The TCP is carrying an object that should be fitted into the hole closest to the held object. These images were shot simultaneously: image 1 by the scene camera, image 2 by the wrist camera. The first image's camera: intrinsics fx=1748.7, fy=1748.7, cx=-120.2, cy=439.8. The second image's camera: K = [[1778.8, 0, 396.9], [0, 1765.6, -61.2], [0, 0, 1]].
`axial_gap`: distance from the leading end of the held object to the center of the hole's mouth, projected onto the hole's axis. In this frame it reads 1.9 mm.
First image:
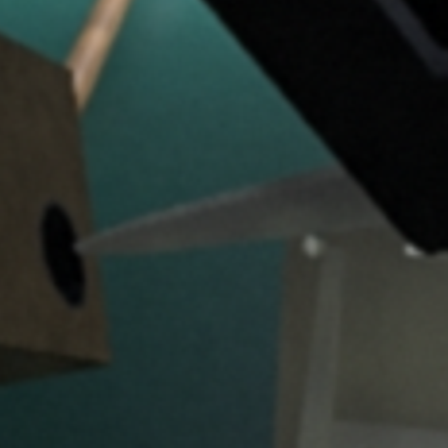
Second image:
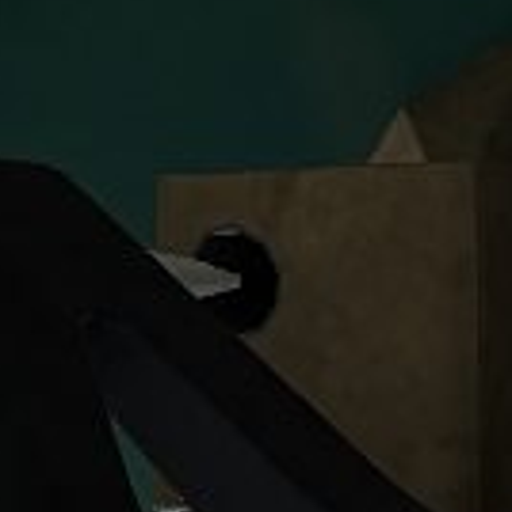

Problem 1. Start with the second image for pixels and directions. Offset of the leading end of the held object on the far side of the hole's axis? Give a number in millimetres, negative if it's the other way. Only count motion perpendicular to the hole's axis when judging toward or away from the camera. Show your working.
The second image: leading end at (236, 281), hole at (233, 280)
The first image: leading end at (76, 248), hole at (64, 256)
Let g be the gap along the axis, d the offset away from the second image's camera, and s the offset downward in the second image
s ≈ 0.1 mm
In the second image it looks -0.3 mm out along the axis: 0.55 g + 0.83 d = -0.3
In the first image it looks 1.2 mm out along the axis: 0.93 g + 0.36 d + 0.09 s = 1.2
Solving: g = 1.9 mm, d = -1.6 mm
Answer: -1.6
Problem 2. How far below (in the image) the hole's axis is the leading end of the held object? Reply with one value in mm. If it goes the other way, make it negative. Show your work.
Leading end at (236, 281), hole at (233, 280)
Gap along the axis ≈ 1.9 mm
Pushed straight in, it lands at (248, 281)
Its miss has a component of 1.0 px down in the image
Scale that way ≈ 11.75 px/mm
Offset = 1.0 / 11.75 = 0.1 mm
Answer: +0.1
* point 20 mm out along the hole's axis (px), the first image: (279, 208)
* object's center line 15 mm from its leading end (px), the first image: (240, 215)
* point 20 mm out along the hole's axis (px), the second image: (88, 276)
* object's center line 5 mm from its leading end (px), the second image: (201, 279)
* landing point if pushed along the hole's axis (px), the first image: (56, 252)
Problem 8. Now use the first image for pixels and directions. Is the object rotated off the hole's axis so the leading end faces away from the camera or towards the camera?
towards
